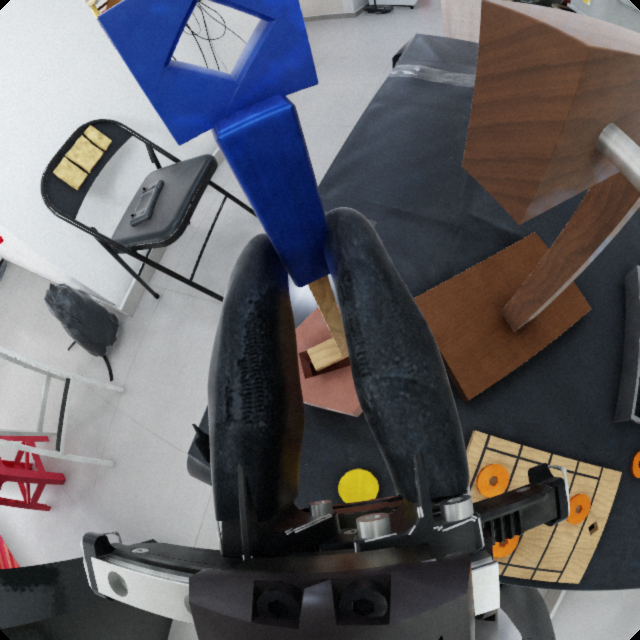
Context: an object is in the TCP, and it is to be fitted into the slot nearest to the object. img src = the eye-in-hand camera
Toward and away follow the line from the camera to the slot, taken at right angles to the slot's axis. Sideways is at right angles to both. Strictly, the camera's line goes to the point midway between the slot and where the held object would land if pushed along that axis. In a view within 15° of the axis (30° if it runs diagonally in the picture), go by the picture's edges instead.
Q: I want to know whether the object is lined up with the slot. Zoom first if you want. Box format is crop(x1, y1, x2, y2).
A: crop(180, 130, 460, 410)
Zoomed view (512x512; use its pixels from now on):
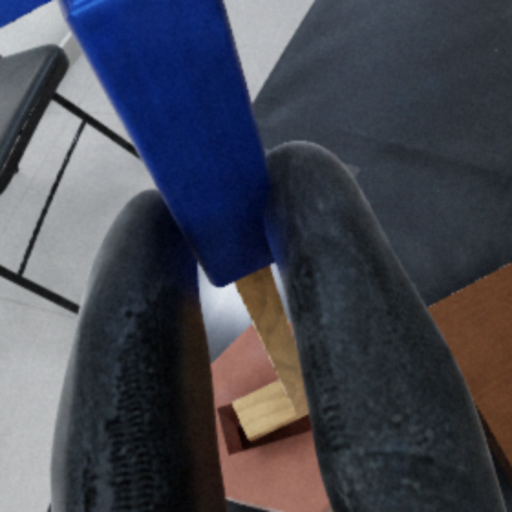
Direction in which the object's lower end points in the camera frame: [0.17, 0.34, 0.92]
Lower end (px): [298, 396]
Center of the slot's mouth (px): [285, 412]

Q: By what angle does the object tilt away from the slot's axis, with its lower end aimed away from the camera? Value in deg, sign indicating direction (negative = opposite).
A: 1

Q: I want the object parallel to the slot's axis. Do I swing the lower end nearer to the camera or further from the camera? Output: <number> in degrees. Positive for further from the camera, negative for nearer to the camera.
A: -1
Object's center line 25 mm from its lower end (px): [290, 376]
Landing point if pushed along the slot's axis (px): [301, 402]
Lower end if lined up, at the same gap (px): [282, 407]
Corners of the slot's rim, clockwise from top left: [216, 407], [340, 369], [356, 416], [228, 455]

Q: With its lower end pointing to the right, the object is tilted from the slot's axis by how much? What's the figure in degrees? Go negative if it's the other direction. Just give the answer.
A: -1
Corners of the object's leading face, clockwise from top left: [234, 405], [344, 352], [363, 387], [250, 441]

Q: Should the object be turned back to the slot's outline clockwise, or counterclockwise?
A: clockwise

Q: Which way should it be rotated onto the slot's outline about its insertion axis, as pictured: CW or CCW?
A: CW
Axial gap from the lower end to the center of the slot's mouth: 7.3 mm
